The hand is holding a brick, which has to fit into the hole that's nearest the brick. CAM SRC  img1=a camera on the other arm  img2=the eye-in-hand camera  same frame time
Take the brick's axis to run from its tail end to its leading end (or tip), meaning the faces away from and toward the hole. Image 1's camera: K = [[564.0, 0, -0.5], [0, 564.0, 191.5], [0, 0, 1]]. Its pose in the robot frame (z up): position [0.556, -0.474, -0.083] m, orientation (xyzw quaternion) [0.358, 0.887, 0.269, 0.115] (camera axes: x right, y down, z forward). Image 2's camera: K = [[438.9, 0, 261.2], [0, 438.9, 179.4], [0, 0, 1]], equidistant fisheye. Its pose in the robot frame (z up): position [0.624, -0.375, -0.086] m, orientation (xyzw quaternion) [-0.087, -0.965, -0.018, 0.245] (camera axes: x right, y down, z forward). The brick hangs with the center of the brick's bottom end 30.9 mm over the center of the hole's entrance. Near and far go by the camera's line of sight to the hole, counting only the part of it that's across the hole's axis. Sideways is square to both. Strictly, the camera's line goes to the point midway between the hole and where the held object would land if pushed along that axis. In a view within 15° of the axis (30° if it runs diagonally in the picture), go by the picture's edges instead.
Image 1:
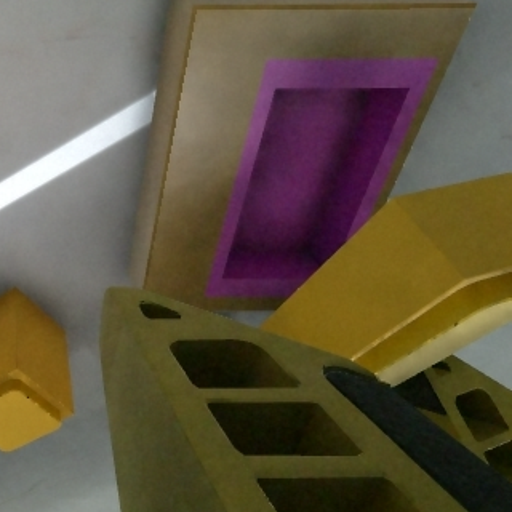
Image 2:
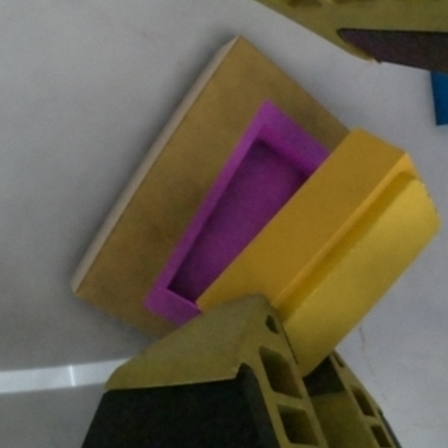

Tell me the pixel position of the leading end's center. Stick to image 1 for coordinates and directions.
(360, 265)

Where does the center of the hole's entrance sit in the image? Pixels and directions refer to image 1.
(305, 194)

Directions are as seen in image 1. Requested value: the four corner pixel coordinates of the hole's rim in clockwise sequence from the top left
(275, 88), (410, 87), (328, 279), (221, 279)

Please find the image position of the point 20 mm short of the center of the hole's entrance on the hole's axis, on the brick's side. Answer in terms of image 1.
(338, 237)

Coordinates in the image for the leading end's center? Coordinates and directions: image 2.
(305, 240)

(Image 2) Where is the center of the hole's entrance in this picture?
(254, 229)

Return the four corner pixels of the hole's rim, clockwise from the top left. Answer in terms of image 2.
(264, 122), (330, 177), (245, 333), (164, 290)

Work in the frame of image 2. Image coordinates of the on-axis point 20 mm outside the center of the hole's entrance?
(285, 235)

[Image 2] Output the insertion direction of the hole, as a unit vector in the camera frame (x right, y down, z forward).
[-0.48, 0.01, 0.88]

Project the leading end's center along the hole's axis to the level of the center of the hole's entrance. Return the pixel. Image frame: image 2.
(255, 230)

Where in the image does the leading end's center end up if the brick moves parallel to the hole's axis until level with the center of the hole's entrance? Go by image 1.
(305, 195)

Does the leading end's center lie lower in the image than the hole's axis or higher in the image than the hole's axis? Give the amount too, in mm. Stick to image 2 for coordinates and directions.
lower, 0.4 mm

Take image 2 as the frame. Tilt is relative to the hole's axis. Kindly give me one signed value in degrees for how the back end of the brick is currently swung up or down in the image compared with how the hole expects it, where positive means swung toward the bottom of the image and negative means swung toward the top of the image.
+23°

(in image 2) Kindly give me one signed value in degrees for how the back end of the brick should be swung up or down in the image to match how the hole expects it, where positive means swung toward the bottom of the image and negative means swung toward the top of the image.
-23°

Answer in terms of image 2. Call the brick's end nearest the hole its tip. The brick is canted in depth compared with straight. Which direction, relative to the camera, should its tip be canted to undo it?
Away from the camera

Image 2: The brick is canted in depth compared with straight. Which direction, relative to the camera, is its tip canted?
Toward the camera

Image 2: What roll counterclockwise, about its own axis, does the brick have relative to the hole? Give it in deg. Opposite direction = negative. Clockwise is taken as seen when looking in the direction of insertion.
-4

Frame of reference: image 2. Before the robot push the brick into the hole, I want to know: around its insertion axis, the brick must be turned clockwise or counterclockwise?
Counterclockwise

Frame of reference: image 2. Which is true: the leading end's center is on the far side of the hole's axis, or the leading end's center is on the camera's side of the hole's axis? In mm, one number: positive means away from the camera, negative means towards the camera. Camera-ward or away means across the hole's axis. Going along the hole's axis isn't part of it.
0.2

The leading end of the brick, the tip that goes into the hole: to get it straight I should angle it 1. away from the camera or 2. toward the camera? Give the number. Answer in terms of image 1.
1
